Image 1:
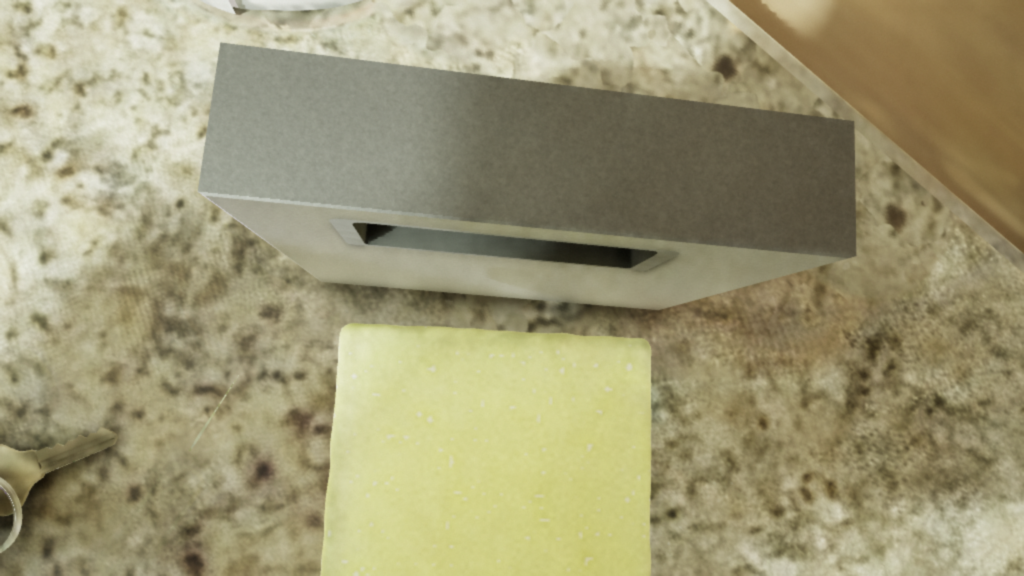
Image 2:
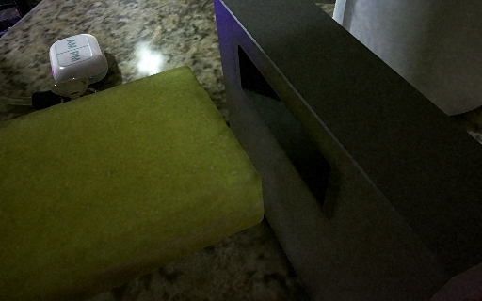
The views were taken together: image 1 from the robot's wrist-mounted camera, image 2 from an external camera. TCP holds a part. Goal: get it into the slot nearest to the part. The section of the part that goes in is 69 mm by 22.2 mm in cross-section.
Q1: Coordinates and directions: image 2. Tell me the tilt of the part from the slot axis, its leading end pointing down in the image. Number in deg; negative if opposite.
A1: -1
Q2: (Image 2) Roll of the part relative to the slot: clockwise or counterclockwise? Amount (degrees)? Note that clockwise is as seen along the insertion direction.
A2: Counterclockwise, 5 degrees
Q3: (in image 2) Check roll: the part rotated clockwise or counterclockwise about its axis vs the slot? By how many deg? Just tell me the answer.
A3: Counterclockwise, 5 degrees
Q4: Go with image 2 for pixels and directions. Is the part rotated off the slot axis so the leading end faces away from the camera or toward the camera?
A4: Away
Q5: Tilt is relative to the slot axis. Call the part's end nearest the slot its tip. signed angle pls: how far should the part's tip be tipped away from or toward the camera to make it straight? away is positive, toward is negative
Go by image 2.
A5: -2°
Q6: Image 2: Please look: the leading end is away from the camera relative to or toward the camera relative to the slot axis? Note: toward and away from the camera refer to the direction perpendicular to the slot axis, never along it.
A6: Toward
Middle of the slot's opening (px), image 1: (505, 247)
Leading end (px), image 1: (496, 331)
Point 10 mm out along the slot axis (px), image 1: (502, 288)
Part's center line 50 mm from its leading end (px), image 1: (487, 555)
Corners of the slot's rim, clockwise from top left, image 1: (350, 221), (662, 251), (630, 268), (364, 244)
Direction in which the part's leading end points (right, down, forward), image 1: [0.04, -0.99, 0.15]
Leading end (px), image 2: (223, 131)
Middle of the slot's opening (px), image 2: (276, 117)
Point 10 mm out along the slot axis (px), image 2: (251, 126)
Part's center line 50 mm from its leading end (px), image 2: (83, 183)
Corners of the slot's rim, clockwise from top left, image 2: (237, 42), (331, 165), (322, 208), (241, 87)
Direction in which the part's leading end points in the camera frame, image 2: [0.91, -0.35, 0.23]
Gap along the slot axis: 20.7 mm
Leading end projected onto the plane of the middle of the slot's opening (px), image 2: (275, 112)
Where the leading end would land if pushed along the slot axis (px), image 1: (502, 245)
